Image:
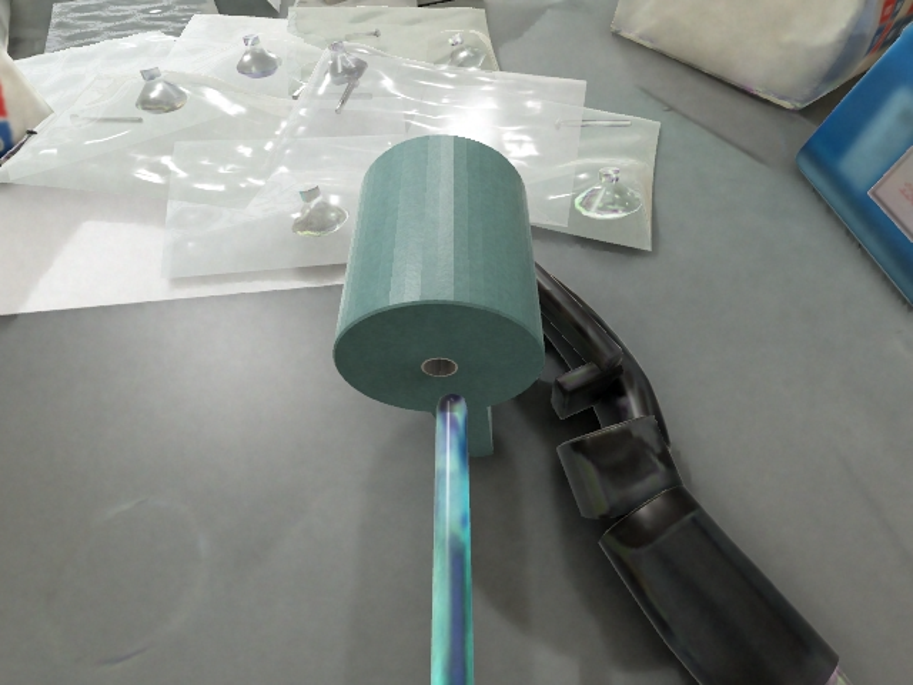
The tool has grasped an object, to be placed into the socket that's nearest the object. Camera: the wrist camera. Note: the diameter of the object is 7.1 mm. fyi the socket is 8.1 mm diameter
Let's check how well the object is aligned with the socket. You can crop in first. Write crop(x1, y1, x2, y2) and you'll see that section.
crop(340, 340, 560, 560)
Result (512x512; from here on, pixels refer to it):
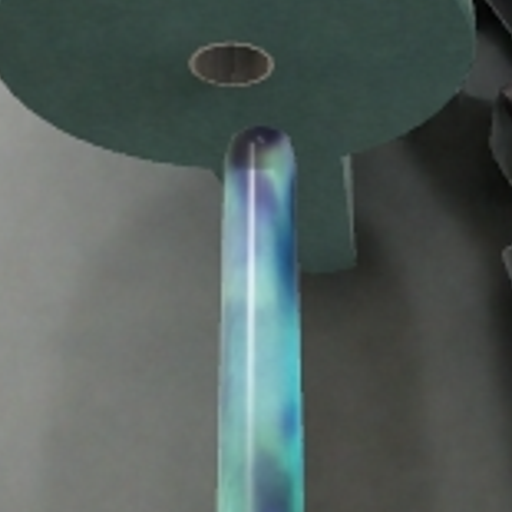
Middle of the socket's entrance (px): (231, 64)
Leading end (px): (259, 140)
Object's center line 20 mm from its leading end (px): (260, 326)
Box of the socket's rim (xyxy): [193, 44, 270, 84]
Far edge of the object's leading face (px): (259, 157)
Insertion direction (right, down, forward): [0.00, -0.83, 0.55]
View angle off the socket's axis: 59 degrees
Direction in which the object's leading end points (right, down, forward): [-0.01, -0.78, 0.63]
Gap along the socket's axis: 9 mm
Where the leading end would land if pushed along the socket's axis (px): (260, 63)
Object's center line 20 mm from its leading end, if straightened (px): (258, 334)

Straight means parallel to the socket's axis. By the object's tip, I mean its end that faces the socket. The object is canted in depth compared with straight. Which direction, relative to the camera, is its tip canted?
Away from the camera

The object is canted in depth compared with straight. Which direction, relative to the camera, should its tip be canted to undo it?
Toward the camera

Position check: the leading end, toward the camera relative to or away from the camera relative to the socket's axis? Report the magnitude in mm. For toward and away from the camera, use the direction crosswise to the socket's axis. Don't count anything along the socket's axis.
0 mm
